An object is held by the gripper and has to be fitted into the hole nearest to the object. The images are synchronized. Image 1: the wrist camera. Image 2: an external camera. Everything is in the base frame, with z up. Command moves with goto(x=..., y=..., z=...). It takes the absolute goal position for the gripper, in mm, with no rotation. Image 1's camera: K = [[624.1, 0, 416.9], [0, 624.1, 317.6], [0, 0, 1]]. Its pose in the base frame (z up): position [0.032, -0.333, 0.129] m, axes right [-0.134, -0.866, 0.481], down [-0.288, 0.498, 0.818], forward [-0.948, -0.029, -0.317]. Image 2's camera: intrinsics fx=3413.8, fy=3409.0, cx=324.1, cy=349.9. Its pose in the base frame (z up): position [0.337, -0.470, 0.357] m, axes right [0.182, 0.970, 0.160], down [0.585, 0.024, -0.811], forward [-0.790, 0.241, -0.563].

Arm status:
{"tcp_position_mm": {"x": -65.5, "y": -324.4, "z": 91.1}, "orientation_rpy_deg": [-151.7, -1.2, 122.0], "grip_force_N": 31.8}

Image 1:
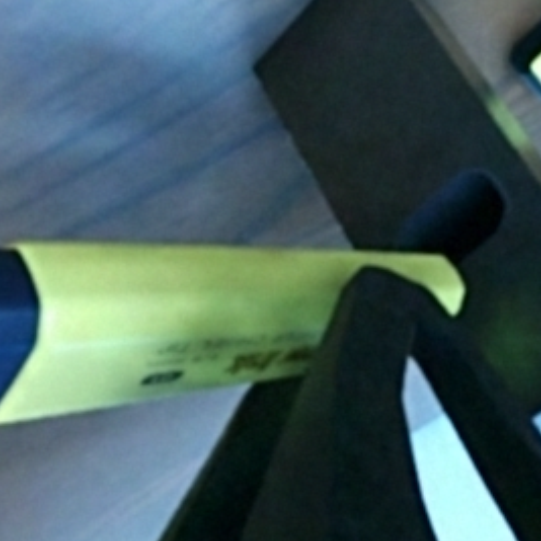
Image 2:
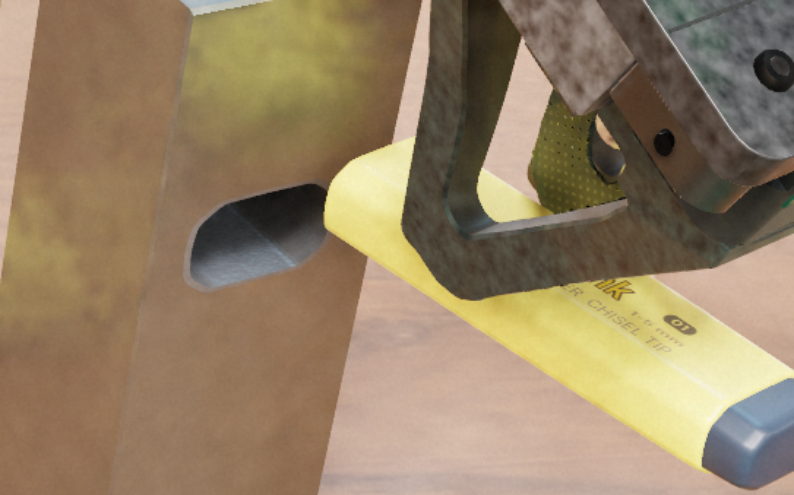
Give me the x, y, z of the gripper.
{"x": -65.5, "y": -324.4, "z": 91.1}
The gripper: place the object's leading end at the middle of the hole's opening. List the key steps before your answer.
Now at {"x": -65.5, "y": -324.4, "z": 91.1}
Move by {"x": -5.4, "y": -15.6, "z": -13.8}
x: -65.5 - 5.4 = -70.9
y: -324.4 - 15.6 = -340.0
z: 91.1 - 13.8 = 77.3
Final answer: goto(x=-70.9, y=-340.0, z=77.3)
